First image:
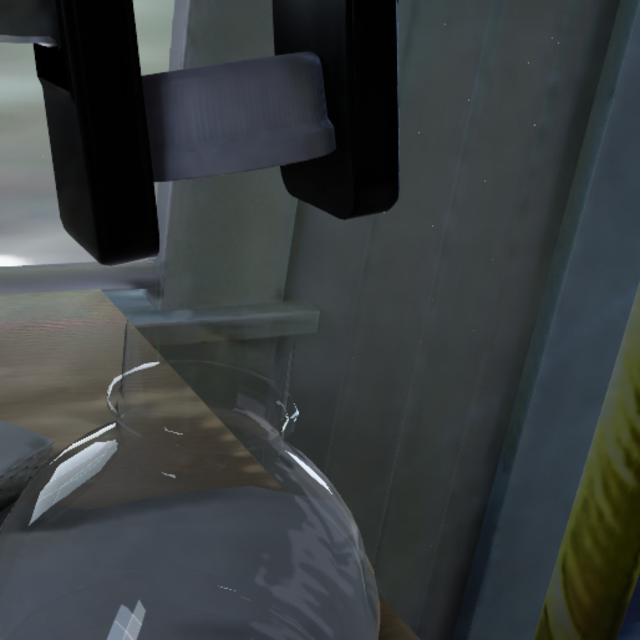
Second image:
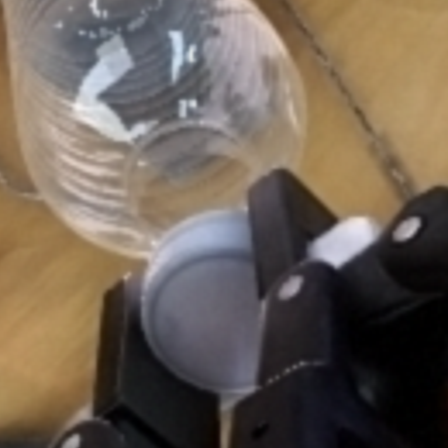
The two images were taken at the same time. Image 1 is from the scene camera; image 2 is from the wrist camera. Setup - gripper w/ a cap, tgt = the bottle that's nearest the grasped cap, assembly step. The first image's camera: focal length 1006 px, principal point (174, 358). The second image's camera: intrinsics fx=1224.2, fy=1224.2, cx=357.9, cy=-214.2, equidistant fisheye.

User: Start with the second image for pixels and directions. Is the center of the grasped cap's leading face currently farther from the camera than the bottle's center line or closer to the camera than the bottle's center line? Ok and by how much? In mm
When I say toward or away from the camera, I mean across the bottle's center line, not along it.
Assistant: 2.0 mm farther
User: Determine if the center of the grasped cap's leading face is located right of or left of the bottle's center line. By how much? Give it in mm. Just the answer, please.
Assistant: 0.9 mm left
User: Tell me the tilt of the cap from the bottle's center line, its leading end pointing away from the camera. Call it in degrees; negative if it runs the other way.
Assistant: 8.8
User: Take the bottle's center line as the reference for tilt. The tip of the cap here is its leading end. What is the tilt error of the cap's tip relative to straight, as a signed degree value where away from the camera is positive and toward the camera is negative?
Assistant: +8.8°
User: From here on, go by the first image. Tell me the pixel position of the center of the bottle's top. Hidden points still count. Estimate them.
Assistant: (203, 395)
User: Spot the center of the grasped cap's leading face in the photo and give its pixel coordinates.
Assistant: (224, 164)
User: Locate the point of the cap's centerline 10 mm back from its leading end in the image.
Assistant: (213, 83)
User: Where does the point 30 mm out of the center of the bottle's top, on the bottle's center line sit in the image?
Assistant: (227, 191)
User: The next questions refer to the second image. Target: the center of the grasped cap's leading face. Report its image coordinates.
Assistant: (232, 287)
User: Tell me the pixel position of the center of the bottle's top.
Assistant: (194, 190)
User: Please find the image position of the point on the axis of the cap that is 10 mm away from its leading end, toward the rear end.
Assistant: (228, 315)
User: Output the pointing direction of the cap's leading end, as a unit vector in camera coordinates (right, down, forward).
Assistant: [-0.04, -0.05, 1.00]
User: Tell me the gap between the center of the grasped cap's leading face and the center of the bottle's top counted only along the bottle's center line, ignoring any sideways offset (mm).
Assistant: 33.9
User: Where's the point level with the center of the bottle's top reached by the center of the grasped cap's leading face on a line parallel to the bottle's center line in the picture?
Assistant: (193, 200)
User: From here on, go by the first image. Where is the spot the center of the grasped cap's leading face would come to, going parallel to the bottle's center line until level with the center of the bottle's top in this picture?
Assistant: (197, 401)
